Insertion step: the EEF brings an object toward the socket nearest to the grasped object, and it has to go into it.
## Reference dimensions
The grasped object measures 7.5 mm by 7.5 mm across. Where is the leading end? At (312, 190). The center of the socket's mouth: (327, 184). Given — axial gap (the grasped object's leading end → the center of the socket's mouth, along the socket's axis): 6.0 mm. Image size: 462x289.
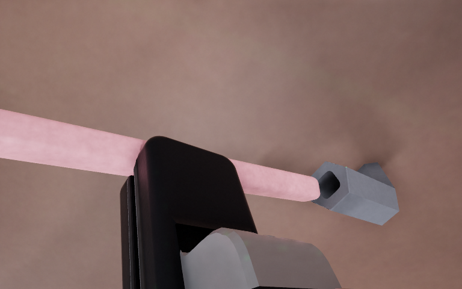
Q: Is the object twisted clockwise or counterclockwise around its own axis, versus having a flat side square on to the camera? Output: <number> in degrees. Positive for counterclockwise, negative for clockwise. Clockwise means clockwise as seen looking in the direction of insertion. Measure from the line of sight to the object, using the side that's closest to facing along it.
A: 21
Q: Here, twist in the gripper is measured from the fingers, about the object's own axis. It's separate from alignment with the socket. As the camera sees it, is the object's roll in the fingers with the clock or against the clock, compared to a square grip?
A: with the clock
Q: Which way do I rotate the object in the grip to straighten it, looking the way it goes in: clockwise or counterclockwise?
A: counterclockwise
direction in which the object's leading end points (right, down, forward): [0.75, 0.20, 0.63]
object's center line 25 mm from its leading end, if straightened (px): (258, 171)
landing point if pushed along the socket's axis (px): (323, 194)
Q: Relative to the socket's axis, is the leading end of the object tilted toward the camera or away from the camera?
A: away
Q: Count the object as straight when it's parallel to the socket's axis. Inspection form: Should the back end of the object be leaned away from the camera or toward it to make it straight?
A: The back end should be leaned 5° away from the camera.
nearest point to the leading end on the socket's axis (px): (316, 180)
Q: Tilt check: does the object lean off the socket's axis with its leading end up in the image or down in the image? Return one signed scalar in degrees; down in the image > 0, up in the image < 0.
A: -5
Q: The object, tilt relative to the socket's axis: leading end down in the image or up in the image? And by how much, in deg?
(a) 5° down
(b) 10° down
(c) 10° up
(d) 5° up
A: d
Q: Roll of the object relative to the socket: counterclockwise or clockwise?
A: clockwise
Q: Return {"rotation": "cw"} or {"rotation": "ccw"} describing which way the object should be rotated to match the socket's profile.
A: {"rotation": "ccw"}
